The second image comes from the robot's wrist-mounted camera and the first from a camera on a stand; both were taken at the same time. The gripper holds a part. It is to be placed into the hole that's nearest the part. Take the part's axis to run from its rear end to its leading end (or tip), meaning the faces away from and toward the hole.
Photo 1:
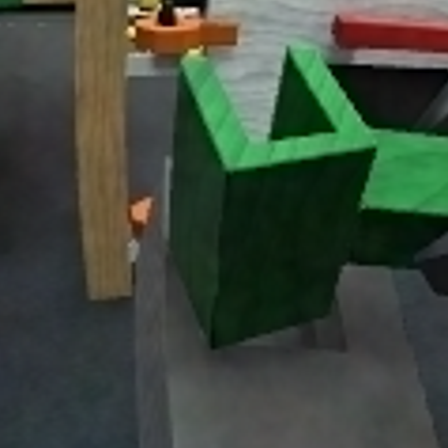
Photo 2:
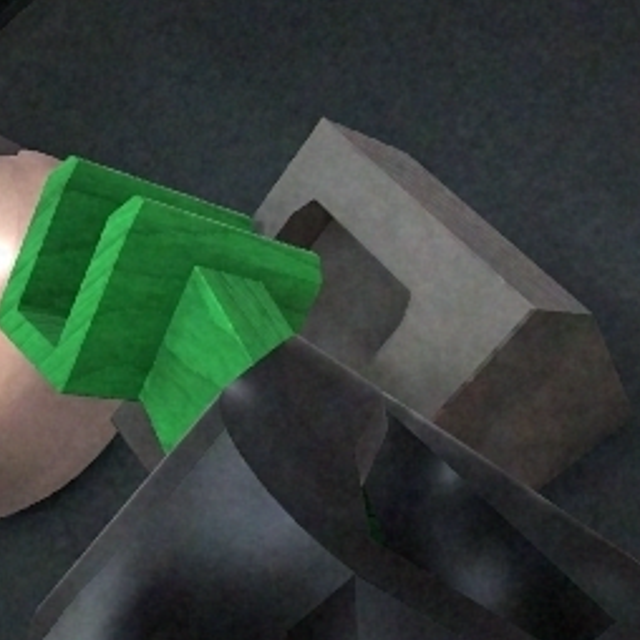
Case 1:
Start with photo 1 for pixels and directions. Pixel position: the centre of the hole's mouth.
[267, 273]
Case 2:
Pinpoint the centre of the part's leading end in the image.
[242, 273]
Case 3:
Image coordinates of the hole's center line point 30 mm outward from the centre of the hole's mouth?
[321, 158]
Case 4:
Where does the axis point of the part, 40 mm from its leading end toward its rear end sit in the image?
[271, 94]
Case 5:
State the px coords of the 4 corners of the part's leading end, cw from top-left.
[162, 231], [272, 207], [329, 316], [210, 351]
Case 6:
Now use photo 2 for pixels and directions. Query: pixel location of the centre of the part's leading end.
[254, 311]
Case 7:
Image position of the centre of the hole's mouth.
[302, 318]
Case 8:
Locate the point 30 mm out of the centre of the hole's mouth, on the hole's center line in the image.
[190, 314]
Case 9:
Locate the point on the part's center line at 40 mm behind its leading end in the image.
[58, 266]
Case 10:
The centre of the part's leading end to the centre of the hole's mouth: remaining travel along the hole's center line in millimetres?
3.9 mm
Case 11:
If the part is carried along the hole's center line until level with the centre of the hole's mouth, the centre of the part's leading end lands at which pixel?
[267, 311]
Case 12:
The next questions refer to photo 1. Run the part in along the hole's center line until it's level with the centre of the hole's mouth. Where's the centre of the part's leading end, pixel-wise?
[237, 286]
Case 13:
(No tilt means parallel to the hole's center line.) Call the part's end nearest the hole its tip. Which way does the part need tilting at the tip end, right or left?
Left
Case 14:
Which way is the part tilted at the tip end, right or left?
Right
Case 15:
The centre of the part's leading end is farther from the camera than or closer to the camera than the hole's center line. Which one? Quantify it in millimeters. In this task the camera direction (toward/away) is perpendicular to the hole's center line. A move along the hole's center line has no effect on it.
closer, 6.4 mm
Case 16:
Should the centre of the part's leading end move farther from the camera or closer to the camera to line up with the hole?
farther
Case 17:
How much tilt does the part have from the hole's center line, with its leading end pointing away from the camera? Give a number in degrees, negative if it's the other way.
4
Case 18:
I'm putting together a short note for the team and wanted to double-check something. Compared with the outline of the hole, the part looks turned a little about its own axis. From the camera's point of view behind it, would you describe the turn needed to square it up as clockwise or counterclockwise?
Clockwise
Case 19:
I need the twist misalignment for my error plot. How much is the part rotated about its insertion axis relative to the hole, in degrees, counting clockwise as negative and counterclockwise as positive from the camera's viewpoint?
16°
